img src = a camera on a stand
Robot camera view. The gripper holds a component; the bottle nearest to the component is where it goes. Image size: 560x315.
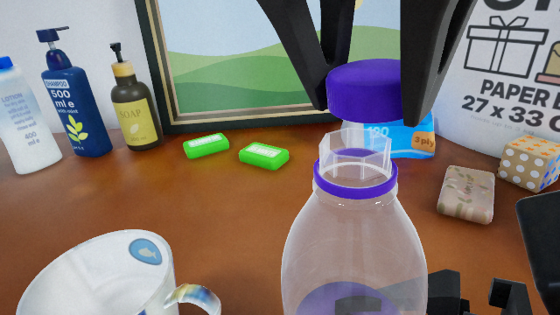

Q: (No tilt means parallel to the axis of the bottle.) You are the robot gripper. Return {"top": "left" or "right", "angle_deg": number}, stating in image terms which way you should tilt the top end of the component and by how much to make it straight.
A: {"top": "right", "angle_deg": 2}
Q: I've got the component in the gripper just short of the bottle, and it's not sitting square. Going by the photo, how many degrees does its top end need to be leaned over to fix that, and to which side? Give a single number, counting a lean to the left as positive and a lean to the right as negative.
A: -2°
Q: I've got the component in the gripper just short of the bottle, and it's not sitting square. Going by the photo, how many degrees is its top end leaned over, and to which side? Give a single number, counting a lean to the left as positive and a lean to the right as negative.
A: 2°
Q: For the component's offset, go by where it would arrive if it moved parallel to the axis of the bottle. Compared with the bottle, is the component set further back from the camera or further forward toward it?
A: Further back
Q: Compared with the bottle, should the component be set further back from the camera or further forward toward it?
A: Further forward
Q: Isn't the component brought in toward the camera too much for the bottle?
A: No
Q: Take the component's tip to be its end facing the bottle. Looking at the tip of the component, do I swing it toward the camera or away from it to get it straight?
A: Toward
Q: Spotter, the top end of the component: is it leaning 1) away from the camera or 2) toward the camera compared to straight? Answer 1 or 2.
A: 2
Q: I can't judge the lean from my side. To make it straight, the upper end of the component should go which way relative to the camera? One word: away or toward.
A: away
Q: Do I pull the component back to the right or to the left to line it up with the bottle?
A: left
